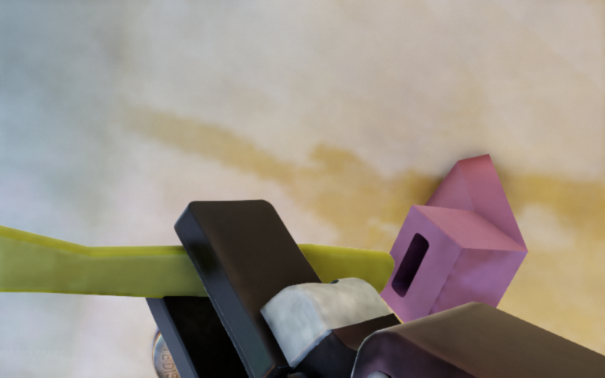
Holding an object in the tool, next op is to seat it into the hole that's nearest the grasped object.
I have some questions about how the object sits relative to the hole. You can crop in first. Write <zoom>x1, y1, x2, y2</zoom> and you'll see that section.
<zoom>320, 198, 500, 378</zoom>
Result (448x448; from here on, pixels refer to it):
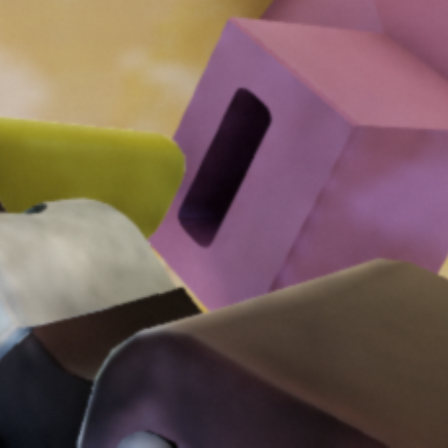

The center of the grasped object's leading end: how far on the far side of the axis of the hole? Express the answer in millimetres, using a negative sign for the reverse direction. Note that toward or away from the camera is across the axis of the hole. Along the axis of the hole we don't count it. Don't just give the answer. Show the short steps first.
Leading end at [167, 195], hole at [223, 168]
Gap along the axis ≈ 10.8 mm
Pushed straight in, it lands at [239, 196]
Its miss has a component of 16.5 px nearer to the camera
Scale that way ≈ 6.4 px/mm
Offset = 16.5 / 6.4 = 2.6 mm
So: -2.6

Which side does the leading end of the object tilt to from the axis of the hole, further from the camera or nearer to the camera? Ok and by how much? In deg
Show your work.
If it were straight, the object would be seen about 48° from end-on
It's seen about 43° from end-on
Its back end leans 48 - 43 = 5° nearer to the camera, so its leading end points further from the camera
So: further, 5°

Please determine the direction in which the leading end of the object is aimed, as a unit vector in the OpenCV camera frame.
[0.78, 0.12, 0.61]

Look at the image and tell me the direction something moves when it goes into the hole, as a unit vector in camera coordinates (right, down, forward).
[0.83, 0.09, 0.55]

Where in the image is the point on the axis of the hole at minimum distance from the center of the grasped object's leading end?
[151, 166]

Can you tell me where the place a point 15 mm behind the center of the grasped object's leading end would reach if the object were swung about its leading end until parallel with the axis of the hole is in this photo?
[56, 194]
